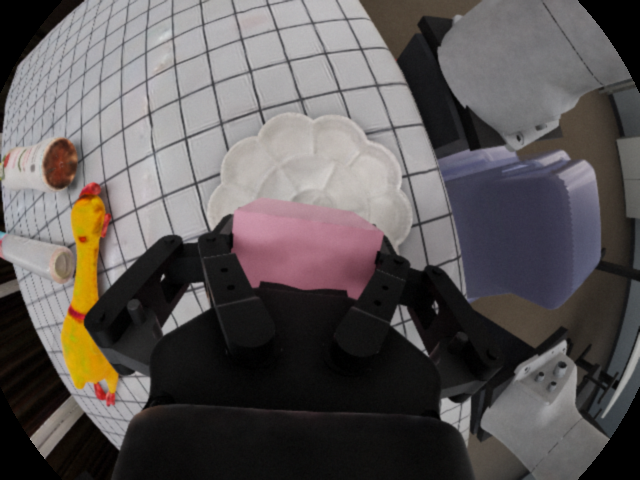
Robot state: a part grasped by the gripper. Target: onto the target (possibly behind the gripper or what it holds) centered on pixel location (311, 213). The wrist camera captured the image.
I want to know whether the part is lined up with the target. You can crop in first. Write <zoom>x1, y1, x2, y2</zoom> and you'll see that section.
<zoom>130, 30, 520, 420</zoom>
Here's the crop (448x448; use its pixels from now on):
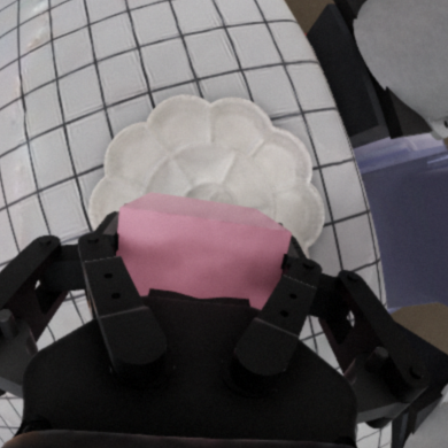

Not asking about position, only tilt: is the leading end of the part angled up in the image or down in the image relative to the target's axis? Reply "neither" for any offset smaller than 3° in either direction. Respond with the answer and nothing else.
up

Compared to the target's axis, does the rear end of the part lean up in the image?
no

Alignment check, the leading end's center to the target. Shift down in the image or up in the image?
up

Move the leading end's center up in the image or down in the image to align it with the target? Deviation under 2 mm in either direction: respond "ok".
up
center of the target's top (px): x=208, y=211
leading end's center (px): x=195, y=251
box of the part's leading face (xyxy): [139, 191, 257, 304]
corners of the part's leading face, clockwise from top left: x=149, y=191, x=257, y=208, x=237, y=304, x=139, y=291
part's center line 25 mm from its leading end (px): x=195, y=264
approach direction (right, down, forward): [-0.07, -0.13, 0.99]
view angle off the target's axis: 2°
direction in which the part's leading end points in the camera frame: [-0.06, -0.25, 0.97]
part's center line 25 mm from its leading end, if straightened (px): x=195, y=259
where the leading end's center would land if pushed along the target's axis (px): x=196, y=248
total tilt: 7°
